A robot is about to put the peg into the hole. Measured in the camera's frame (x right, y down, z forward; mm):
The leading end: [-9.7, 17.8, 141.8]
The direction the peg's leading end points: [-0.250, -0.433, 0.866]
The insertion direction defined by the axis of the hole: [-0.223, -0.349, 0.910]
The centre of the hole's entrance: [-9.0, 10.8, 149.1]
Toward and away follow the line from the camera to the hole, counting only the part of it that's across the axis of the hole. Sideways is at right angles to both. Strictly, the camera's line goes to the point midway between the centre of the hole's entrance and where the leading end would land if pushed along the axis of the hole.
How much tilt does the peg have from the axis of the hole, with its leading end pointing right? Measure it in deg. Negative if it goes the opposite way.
0.0
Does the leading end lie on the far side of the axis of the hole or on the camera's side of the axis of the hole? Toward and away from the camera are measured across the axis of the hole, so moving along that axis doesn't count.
Far side
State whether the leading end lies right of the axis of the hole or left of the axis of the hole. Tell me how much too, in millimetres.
3.8 mm left
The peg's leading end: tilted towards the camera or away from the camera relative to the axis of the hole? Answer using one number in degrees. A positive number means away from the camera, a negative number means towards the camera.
-5.7
